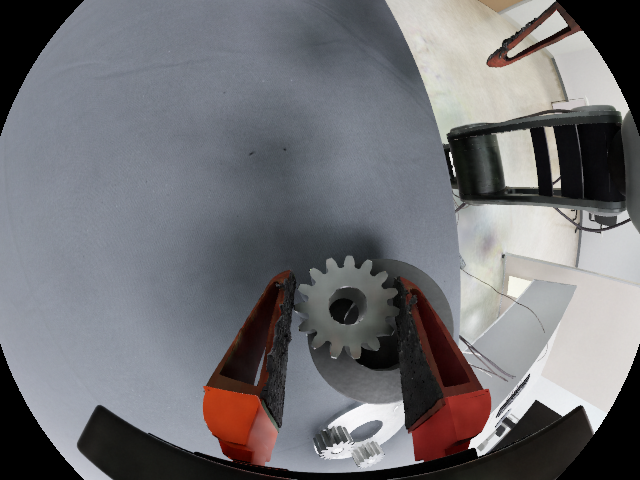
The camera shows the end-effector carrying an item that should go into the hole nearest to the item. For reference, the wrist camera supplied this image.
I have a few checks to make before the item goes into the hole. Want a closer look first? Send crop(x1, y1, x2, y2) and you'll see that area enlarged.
crop(200, 160, 480, 440)
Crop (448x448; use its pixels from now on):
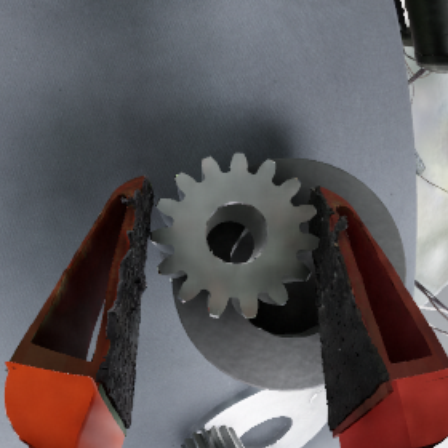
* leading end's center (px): (229, 245)
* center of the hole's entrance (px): (296, 271)
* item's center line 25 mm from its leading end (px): (236, 233)
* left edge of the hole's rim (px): (227, 274)
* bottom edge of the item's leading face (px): (230, 313)
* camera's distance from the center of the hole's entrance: 12.1 cm

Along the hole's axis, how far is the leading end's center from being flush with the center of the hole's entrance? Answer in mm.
Hard to tell from nearly end-on: about 0 to 8 mm. A look from the side would help.
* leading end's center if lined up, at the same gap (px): (298, 269)
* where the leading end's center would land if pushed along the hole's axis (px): (229, 247)

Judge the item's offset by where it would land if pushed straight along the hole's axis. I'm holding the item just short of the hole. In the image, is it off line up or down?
up

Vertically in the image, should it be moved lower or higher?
Lower

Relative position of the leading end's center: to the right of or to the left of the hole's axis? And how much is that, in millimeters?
left, 21 mm

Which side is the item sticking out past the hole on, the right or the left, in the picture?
left

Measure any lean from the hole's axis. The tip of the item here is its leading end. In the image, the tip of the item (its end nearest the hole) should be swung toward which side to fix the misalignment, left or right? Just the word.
right

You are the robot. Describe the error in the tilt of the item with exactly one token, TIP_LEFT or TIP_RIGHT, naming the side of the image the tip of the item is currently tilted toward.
TIP_LEFT
